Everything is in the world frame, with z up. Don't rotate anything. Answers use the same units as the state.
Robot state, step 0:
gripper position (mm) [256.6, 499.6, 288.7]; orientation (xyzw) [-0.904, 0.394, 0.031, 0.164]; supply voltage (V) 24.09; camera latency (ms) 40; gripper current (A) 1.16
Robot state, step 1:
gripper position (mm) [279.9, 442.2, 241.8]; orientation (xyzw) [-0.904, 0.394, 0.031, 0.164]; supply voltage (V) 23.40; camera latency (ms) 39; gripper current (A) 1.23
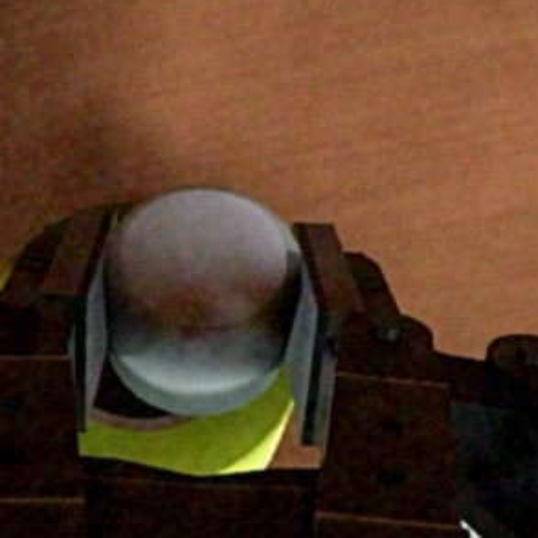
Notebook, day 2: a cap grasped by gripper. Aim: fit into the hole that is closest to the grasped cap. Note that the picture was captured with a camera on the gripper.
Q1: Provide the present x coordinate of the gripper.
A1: 279.9 mm

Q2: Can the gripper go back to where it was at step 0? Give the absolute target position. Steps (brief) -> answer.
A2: Now at [279.9, 442.2, 241.8]
Move by [-23.3, 57.4, 46.9]
x: 279.9 - 23.3 = 256.6
y: 442.2 + 57.4 = 499.6
z: 241.8 + 46.9 = 288.7
Answer: [256.6, 499.6, 288.7]
